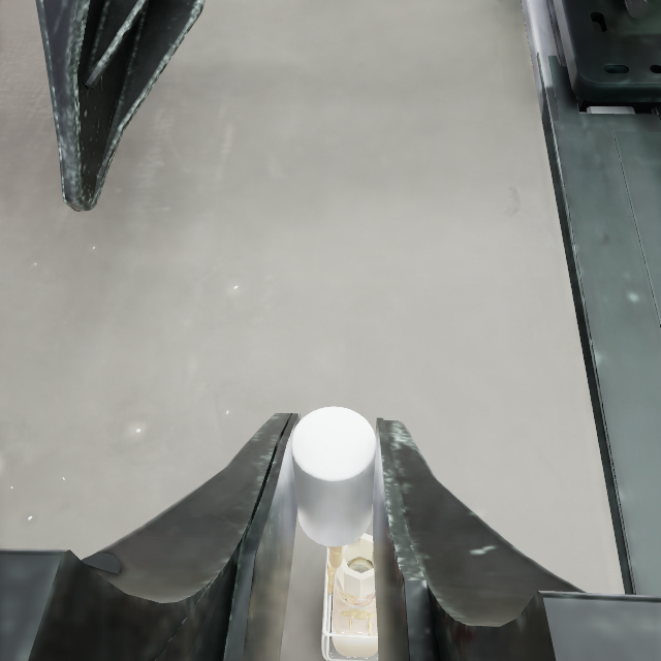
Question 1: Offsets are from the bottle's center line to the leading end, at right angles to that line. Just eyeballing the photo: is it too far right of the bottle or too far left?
It's too far left.

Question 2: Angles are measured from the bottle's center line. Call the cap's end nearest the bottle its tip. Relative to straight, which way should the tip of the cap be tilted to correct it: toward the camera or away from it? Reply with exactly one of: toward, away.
away

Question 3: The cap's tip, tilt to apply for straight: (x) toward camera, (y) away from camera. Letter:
y

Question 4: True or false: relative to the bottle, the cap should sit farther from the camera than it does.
True
